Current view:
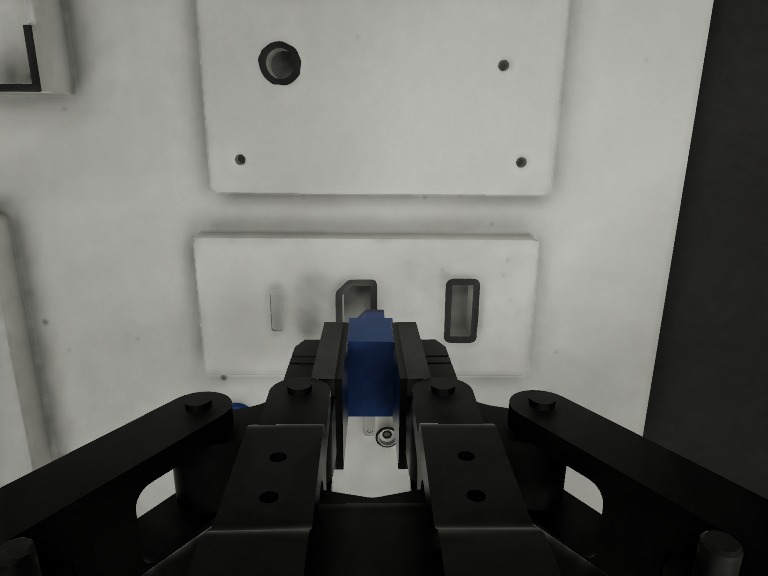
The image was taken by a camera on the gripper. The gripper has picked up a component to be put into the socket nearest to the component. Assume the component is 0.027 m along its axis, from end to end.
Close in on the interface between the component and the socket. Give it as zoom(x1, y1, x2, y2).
zoom(290, 210, 470, 390)
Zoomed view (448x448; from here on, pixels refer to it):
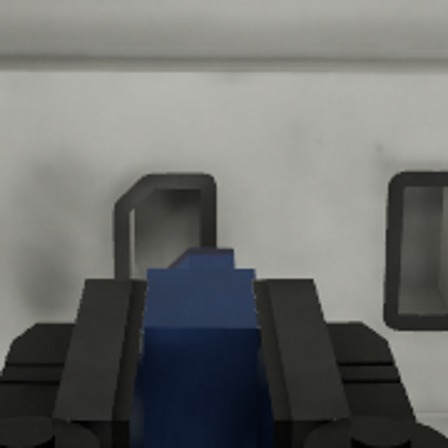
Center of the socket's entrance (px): [165, 252]
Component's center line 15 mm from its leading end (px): [200, 372]
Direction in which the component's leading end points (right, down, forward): [-0.02, -0.32, 0.95]
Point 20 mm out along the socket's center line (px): [160, 305]
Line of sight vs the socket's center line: 19.6°
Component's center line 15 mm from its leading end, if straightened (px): [199, 369]
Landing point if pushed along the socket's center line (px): [201, 232]
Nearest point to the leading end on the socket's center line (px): [158, 339]
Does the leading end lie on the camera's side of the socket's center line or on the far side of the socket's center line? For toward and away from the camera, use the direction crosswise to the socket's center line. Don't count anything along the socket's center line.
Camera's side
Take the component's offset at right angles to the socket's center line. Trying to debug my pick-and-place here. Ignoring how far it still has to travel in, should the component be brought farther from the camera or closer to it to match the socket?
Farther
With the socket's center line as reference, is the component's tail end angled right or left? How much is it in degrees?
0.5° right
